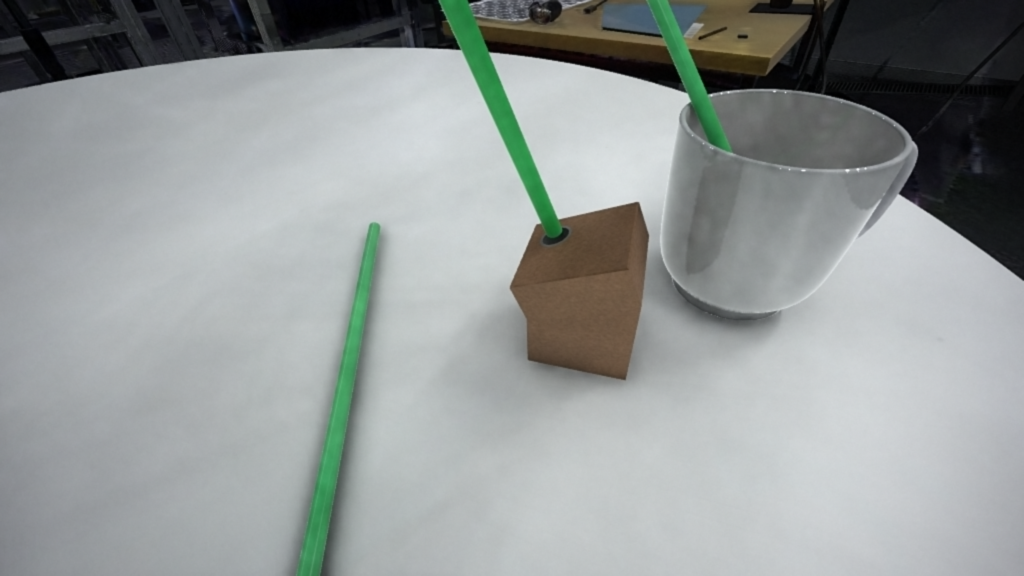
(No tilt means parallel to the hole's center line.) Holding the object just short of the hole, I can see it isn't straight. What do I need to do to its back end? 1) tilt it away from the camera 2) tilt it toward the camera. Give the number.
1
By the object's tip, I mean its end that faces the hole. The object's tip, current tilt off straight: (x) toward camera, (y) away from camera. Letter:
y
